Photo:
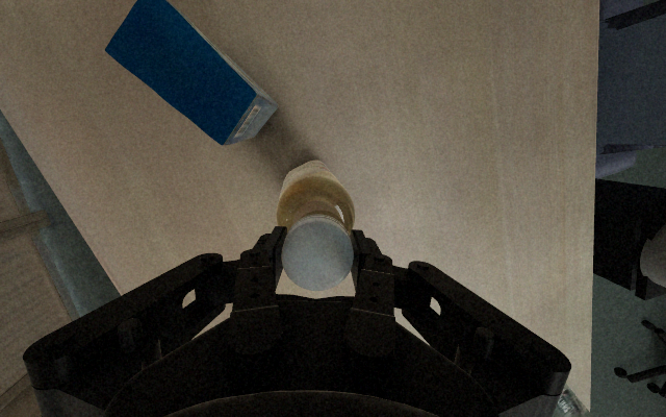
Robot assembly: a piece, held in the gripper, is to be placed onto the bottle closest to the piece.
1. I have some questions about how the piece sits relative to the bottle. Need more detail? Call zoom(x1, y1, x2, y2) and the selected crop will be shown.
zoom(260, 200, 380, 320)
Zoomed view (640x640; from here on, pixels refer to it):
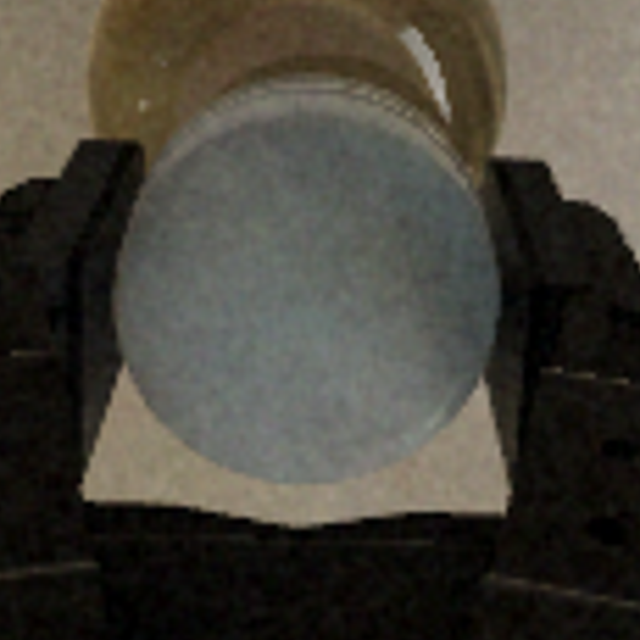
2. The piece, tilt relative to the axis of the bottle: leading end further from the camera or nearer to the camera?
further
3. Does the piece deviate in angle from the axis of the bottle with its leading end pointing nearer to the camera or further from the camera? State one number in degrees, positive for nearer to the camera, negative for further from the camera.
-7
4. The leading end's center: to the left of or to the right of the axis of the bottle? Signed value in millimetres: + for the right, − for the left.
-2.0
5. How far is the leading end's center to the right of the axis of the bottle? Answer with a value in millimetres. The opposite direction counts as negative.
-2.0
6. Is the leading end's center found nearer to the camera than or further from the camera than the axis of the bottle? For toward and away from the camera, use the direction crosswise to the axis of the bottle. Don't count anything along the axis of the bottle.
further
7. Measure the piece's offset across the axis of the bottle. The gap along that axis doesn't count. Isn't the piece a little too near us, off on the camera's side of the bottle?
No
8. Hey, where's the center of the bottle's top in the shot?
(319, 196)
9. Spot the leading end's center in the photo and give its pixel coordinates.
(309, 248)
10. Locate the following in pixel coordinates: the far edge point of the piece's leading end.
(334, 414)
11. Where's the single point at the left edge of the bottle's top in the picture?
(169, 220)
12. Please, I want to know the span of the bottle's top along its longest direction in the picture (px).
300 px
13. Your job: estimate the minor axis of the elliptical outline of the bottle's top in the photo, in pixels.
276 px
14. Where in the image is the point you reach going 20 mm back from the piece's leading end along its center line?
(307, 309)
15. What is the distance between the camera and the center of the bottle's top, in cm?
16.0 cm
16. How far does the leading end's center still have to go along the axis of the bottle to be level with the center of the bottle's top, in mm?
4.9 mm
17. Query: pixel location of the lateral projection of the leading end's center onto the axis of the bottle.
(321, 212)
